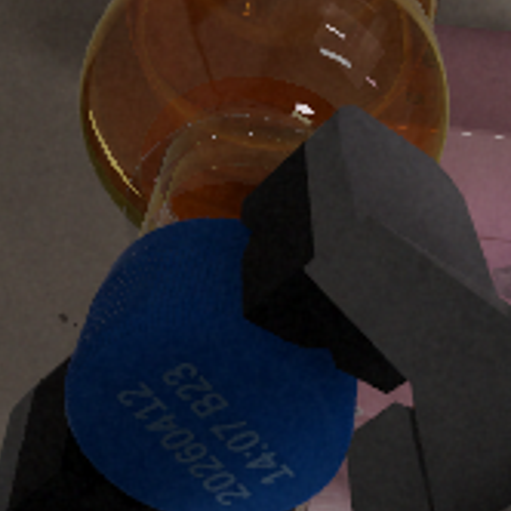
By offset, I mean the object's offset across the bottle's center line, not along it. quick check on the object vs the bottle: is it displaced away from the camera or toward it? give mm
toward the camera, 2 mm
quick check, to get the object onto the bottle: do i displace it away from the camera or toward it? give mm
away from the camera, 2 mm
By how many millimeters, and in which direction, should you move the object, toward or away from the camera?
2 mm away from the camera
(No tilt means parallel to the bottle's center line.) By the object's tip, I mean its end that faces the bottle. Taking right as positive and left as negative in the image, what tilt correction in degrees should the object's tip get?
-3°
